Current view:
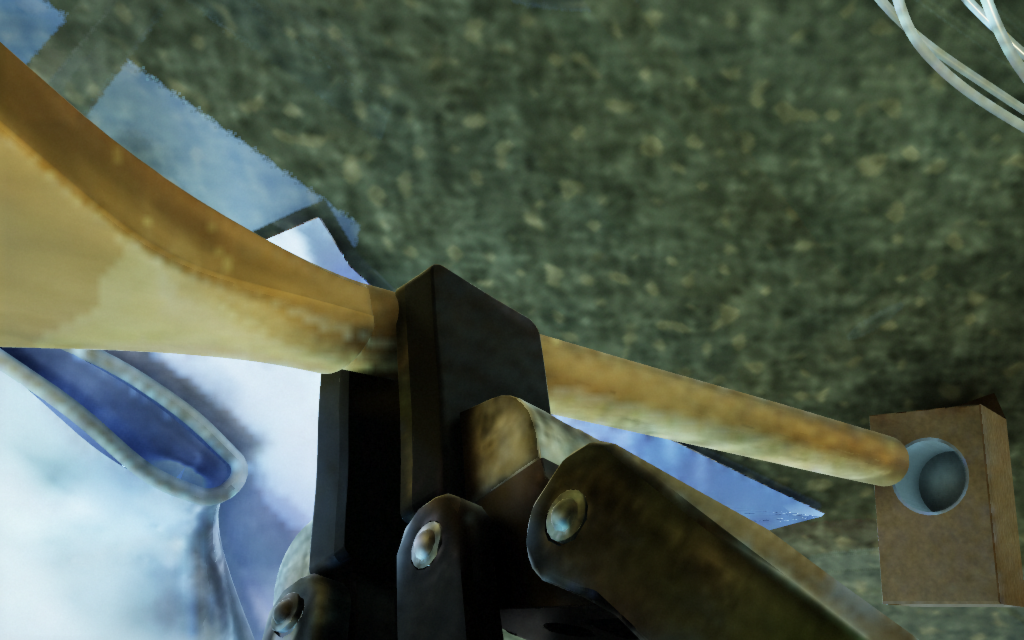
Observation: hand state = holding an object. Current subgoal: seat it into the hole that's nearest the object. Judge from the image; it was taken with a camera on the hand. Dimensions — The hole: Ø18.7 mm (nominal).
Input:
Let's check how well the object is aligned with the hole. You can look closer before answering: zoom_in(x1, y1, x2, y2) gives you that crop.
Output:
zoom_in(810, 370, 1020, 580)
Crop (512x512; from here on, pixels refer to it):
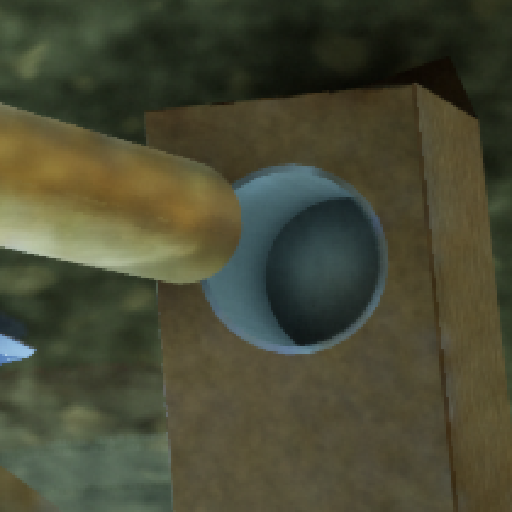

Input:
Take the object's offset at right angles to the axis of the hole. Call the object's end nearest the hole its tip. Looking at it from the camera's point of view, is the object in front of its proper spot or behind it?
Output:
behind

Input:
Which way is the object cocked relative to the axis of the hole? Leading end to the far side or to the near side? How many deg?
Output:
near side, 1 degree

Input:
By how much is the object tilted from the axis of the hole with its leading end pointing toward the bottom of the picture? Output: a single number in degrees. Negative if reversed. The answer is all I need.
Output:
-2

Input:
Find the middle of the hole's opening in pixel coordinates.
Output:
(290, 258)

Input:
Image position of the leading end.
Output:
(186, 223)

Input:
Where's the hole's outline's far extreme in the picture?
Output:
(208, 227)

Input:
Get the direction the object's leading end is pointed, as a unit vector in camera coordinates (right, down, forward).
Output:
[0.64, 0.21, 0.74]

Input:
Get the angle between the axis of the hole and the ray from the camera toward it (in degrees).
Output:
19 degrees

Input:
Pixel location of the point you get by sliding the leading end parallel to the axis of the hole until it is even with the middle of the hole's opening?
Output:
(222, 236)

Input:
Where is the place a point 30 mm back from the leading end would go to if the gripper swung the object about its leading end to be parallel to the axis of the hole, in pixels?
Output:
(77, 182)
